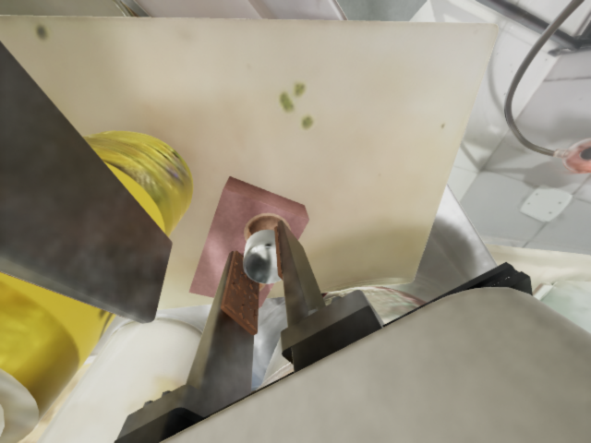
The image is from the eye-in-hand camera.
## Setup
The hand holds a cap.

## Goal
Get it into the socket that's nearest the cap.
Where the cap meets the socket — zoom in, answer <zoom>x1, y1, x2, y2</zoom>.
<zoom>220, 200, 320, 300</zoom>
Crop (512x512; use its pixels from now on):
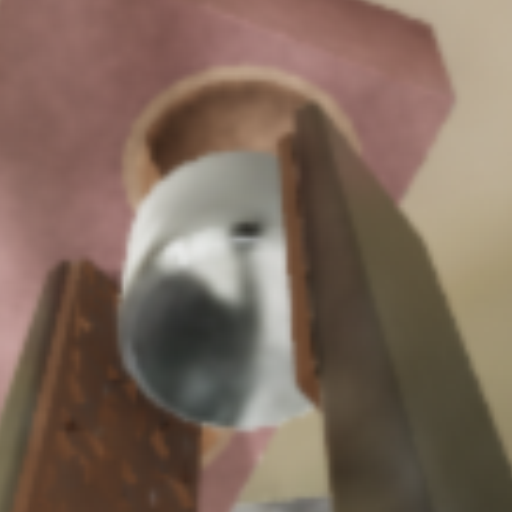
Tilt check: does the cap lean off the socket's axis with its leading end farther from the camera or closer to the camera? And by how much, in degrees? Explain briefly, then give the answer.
If it were straight, the cap would be seen about 36° from end-on
It's seen about 33° from end-on
Its back end leans 36 - 33 = 3° closer to the camera, so its leading end points farther from the camera
So: farther, 3°
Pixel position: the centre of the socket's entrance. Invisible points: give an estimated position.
(244, 172)
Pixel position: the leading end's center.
(242, 249)
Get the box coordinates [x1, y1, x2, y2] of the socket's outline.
[137, 78, 349, 258]
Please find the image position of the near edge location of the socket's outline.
(244, 78)
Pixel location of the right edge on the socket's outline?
(349, 172)
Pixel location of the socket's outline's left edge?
(136, 173)
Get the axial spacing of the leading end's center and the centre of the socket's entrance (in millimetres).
15.7 mm
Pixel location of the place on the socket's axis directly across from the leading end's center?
(244, 235)
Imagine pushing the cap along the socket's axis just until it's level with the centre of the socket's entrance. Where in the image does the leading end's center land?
(242, 185)
